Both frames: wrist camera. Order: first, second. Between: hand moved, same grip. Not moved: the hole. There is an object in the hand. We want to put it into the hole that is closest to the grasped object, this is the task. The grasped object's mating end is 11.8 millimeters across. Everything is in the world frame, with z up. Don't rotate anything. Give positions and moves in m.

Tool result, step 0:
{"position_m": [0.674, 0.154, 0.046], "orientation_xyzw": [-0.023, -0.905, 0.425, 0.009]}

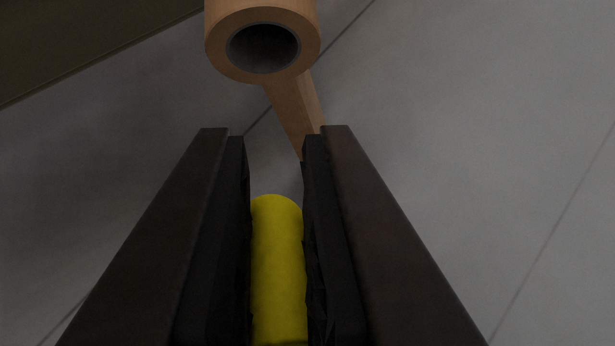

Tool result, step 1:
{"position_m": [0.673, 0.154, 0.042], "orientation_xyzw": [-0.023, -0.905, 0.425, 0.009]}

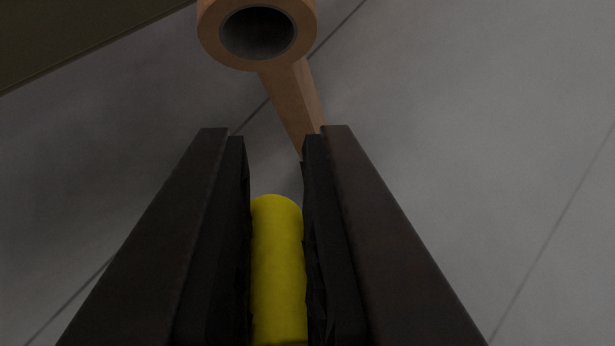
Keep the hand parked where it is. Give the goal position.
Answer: [0.673, 0.154, 0.042]
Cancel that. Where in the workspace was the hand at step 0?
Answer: [0.674, 0.154, 0.046]
